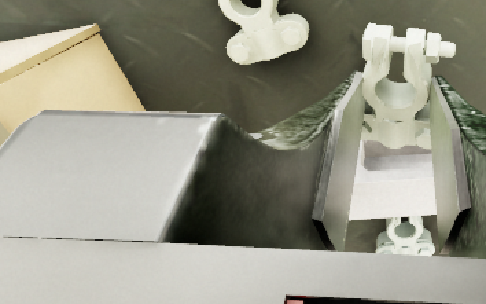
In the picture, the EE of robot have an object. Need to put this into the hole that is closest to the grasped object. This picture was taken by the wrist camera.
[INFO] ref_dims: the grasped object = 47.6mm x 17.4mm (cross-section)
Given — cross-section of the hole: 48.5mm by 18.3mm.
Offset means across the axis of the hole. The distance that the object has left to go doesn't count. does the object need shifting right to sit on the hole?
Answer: yes

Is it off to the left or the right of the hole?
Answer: left

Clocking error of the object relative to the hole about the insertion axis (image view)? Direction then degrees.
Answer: CW 12 deg

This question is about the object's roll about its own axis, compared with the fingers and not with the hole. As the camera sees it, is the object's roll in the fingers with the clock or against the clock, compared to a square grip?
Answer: with the clock

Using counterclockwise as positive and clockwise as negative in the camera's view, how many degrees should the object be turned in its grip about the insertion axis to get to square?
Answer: +6°

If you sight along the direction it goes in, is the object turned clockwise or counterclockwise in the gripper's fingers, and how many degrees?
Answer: Clockwise, 6 degrees
